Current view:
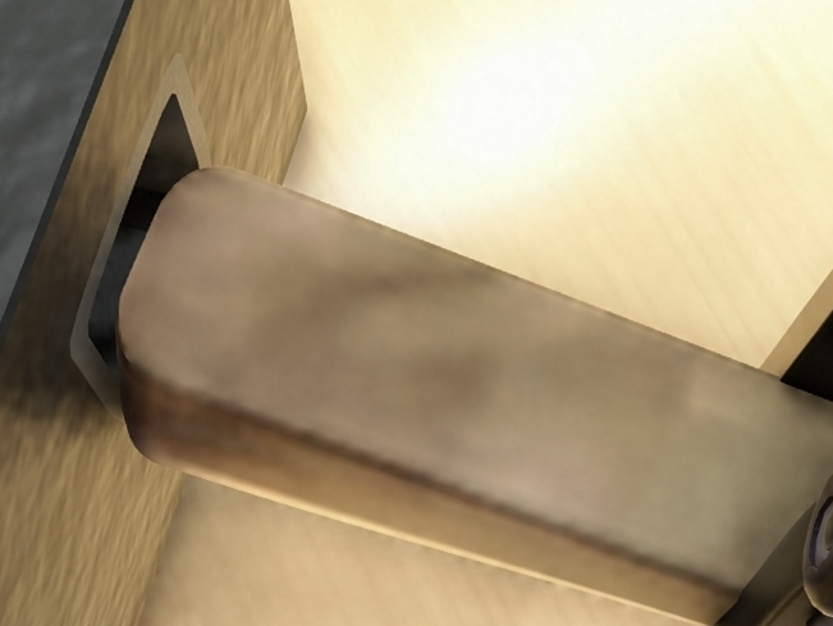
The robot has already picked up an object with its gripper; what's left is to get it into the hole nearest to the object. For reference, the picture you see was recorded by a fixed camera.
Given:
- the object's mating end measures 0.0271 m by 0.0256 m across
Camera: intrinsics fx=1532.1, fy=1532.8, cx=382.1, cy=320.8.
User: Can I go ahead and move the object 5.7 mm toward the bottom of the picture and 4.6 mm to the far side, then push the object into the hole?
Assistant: Not yet. That move goes the wrong way. Swing the object's rear end 2.1 deg toward the top of the picture and 3.3 deg to the near side, pivoting on its leading end. Twist it 9.5 deg counterclockwise, as seen from its rear end. Move the object 5.7 mm toward the top of the picture and 4.6 mm to the far side. Then push it straight in.
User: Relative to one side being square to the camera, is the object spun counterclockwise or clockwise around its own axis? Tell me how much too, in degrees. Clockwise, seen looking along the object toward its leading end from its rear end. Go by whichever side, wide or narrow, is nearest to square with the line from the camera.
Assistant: 26.7 deg clockwise
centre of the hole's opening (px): (154, 257)
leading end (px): (138, 310)
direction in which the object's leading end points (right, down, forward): [-0.96, -0.27, 0.07]
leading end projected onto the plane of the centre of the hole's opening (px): (128, 308)
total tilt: 3.9 deg
